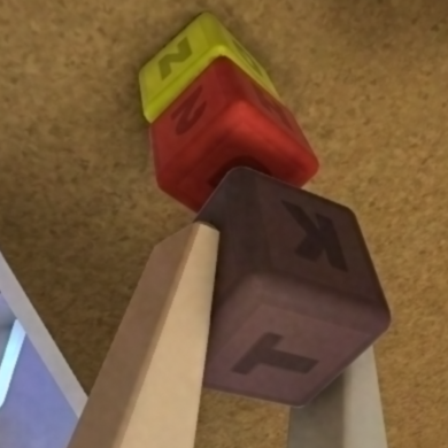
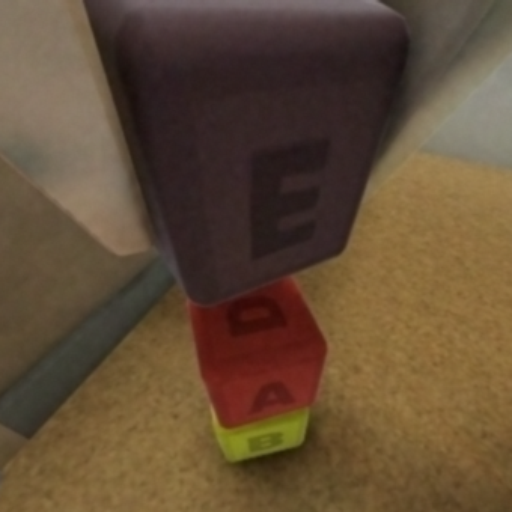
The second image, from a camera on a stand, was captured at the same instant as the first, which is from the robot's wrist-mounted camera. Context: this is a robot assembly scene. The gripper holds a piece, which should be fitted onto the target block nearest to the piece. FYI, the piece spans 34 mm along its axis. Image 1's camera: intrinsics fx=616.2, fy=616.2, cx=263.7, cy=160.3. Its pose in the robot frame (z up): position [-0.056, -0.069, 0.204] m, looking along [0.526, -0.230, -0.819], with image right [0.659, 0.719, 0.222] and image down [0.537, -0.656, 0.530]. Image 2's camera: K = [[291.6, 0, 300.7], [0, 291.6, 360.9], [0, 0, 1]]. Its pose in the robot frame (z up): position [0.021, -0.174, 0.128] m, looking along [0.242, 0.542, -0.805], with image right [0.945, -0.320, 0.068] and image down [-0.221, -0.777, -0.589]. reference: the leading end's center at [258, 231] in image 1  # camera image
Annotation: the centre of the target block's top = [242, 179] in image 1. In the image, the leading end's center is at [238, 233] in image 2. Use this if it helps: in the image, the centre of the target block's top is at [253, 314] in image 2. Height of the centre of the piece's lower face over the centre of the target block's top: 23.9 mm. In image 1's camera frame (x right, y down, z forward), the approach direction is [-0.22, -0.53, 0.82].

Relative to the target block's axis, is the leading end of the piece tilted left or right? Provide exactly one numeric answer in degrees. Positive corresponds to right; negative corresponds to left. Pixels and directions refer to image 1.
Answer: 6
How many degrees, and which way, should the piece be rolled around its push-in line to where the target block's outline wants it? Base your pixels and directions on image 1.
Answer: 15° clockwise.
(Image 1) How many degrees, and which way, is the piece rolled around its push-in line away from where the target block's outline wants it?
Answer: 15° counterclockwise.
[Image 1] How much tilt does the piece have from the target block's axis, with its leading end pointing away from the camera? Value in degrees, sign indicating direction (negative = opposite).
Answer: -5
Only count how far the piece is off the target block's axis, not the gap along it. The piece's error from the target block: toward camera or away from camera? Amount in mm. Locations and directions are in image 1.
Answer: Toward camera, 1.6 mm.
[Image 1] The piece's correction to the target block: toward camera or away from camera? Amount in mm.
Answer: Away from camera, 1.6 mm.
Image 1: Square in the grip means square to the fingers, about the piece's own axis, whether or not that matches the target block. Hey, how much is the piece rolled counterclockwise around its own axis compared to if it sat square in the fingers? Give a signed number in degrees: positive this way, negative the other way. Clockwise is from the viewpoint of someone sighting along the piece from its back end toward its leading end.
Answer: 6
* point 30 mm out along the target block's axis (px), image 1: [267, 252]
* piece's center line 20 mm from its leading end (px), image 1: [271, 298]
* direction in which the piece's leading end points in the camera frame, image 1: [-0.14, -0.63, 0.77]
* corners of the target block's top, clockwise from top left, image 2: [186, 287], [290, 270], [328, 344], [203, 374]
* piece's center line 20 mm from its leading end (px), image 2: [232, 120]
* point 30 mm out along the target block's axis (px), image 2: [243, 204]
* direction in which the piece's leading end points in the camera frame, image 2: [-0.13, 0.48, 0.86]
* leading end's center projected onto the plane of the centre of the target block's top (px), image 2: [247, 313]
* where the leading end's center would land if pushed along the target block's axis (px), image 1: [239, 175]
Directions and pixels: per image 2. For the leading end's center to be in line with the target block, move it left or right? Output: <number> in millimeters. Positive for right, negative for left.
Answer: 1.6
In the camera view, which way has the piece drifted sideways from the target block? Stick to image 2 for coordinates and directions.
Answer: To the left
